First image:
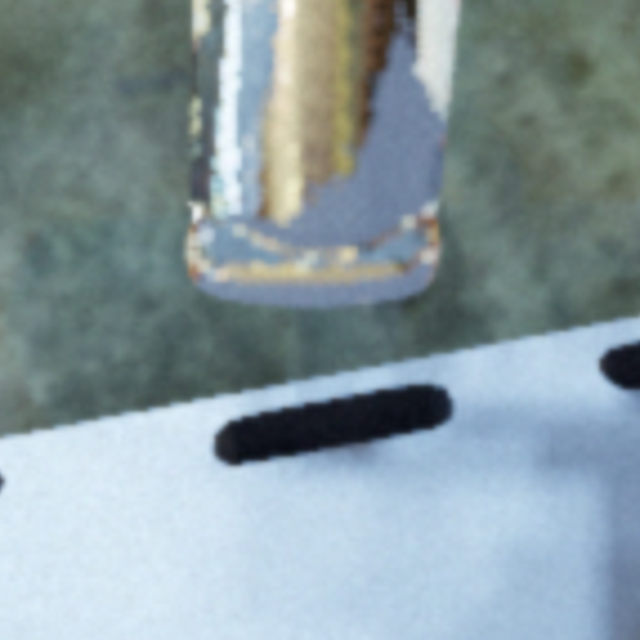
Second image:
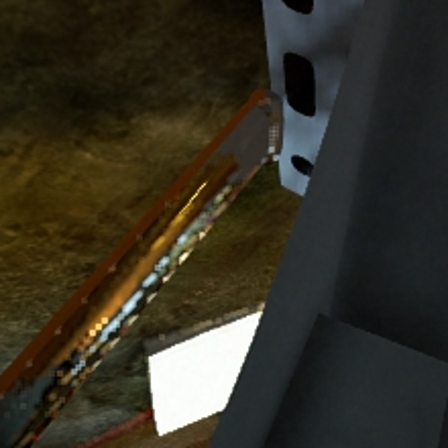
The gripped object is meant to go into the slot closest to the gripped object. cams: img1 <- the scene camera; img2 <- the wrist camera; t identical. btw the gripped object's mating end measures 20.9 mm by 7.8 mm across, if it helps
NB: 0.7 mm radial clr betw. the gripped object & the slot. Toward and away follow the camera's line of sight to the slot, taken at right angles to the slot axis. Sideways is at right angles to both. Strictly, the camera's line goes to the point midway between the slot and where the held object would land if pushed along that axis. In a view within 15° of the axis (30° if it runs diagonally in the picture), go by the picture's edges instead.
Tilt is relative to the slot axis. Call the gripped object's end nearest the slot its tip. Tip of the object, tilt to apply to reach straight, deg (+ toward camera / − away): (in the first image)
7°
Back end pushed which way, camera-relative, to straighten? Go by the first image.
Away from the camera.
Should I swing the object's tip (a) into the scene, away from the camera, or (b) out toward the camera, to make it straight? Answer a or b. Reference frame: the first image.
b
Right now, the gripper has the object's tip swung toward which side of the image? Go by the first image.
Left
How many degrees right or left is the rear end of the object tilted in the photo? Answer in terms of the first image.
12° right.
